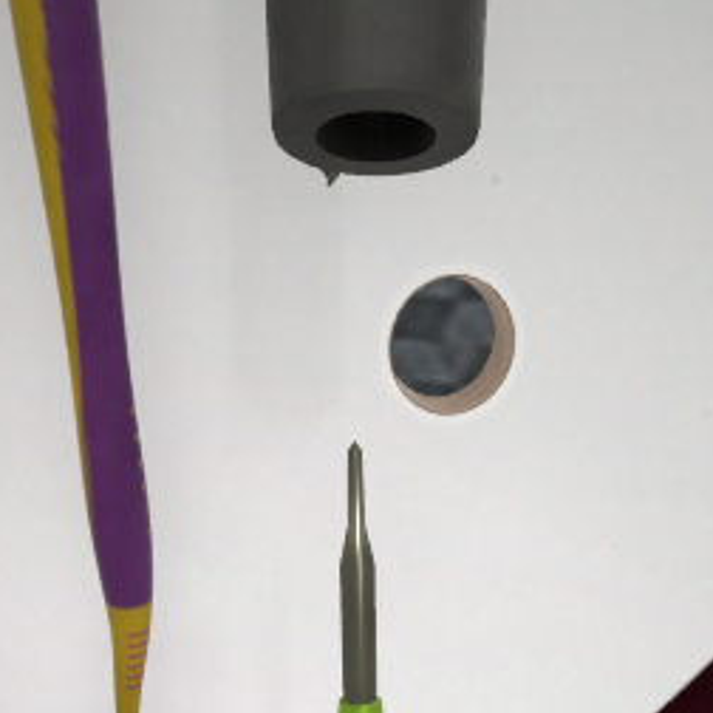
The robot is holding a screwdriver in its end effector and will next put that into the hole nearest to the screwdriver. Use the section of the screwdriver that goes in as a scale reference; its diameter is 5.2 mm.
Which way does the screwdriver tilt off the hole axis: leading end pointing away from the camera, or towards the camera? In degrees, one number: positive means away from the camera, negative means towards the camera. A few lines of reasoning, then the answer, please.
Leading end at (354, 439)
20 mm back along its center line: (359, 643)
If it were straight, that would be at (356, 635)
The difference has a component of 10.3 px towards the camera
At about 3.2 px/mm, that's 10.3 / 3.2 = 3.2 mm
Its tail end leans asin(3.2 / 20) = 9° that way, so its leading end points away from the camera
Final answer: 9

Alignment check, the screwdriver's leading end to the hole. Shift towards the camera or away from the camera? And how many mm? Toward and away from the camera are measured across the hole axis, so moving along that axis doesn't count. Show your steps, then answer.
Leading end at (354, 439), hole at (375, 138)
Gap along the axis ≈ 25.2 mm
Pushed straight in, it lands at (351, 115)
Its miss has a component of 23.6 px towards the camera
Scale that way ≈ 5.17 px/mm
Offset = 23.6 / 5.17 = 4.6 mm
Final answer: 4.6 mm away
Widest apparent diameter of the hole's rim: 121 px
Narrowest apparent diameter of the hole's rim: 51 px
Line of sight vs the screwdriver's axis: 82°
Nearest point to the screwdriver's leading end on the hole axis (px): (375, 438)
